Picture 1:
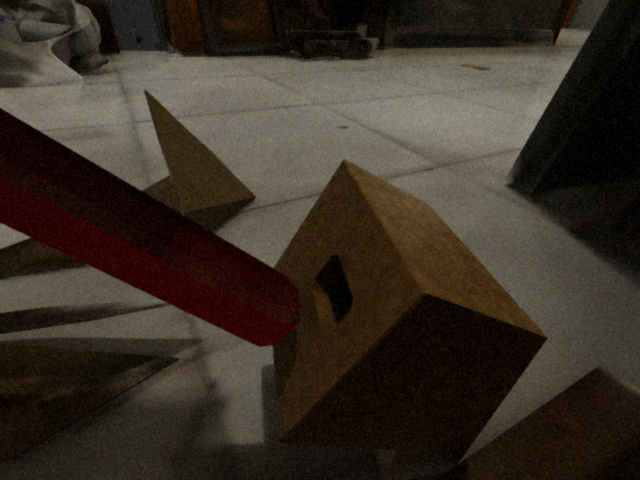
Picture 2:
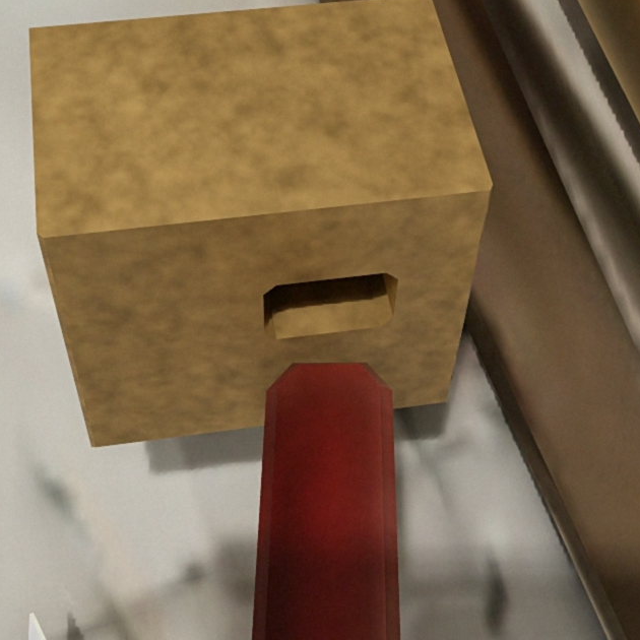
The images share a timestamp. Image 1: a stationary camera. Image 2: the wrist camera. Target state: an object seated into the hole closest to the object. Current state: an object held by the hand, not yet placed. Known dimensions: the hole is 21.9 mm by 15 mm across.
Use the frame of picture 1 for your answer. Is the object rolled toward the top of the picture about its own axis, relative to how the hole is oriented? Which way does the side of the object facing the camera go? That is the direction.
yes
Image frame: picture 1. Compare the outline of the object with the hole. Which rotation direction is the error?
Counterclockwise
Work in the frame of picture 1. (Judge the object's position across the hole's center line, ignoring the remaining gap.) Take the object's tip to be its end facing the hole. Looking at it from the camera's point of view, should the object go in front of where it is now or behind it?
front
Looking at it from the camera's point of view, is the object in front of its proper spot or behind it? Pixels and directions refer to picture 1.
behind
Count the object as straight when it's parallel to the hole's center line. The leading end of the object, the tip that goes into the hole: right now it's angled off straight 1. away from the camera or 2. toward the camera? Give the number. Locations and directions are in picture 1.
2
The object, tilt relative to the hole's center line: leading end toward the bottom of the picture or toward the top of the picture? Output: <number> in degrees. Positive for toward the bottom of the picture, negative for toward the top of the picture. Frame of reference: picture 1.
13
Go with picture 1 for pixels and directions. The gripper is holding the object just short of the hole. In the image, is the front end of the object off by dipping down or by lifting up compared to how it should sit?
down
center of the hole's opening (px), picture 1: (330, 292)
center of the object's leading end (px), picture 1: (289, 318)
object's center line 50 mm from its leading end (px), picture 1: (123, 228)
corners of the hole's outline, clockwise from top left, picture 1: (335, 250), (355, 304), (324, 340), (310, 284)
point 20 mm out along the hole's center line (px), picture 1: (266, 272)
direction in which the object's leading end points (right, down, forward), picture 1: [0.79, 0.52, 0.33]
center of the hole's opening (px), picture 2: (330, 306)
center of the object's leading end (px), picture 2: (330, 381)
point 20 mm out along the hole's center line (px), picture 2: (351, 410)
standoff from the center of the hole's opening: 5.6 mm
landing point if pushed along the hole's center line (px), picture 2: (325, 354)
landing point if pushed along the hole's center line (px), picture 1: (305, 322)
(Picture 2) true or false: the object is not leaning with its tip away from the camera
false
